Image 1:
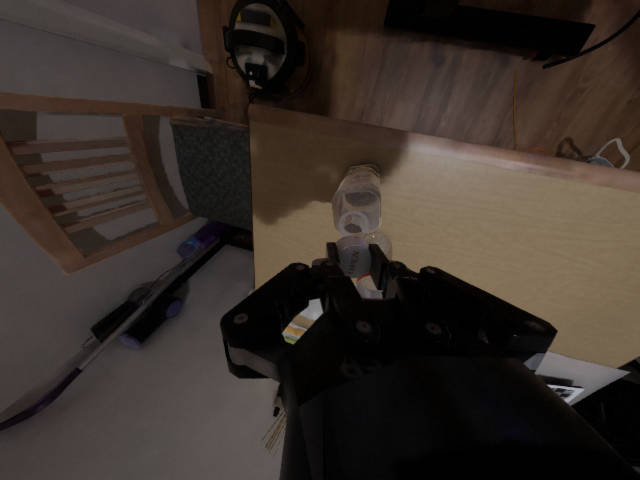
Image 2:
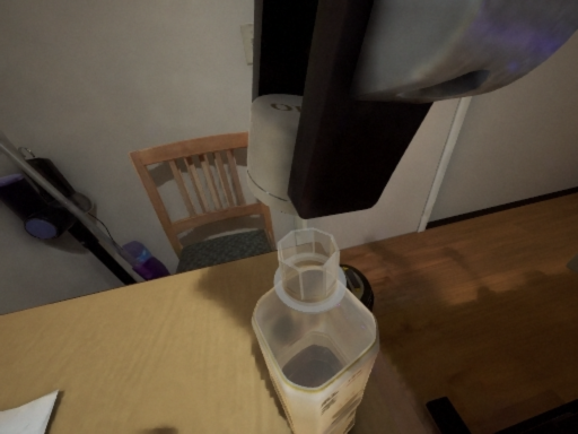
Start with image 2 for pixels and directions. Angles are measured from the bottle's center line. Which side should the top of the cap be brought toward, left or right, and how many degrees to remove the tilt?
Left, 14.4°

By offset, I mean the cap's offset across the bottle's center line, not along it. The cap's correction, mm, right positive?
1.9 mm

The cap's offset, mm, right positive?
-1.9 mm

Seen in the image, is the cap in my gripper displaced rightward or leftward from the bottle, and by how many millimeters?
Leftward, 1.9 mm

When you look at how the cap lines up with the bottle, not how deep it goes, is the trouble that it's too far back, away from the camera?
No

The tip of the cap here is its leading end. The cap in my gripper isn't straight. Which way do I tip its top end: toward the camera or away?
Away from the camera.

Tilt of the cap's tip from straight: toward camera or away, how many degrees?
Away, 8.8°

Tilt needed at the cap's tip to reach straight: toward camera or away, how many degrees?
Toward, 8.8°
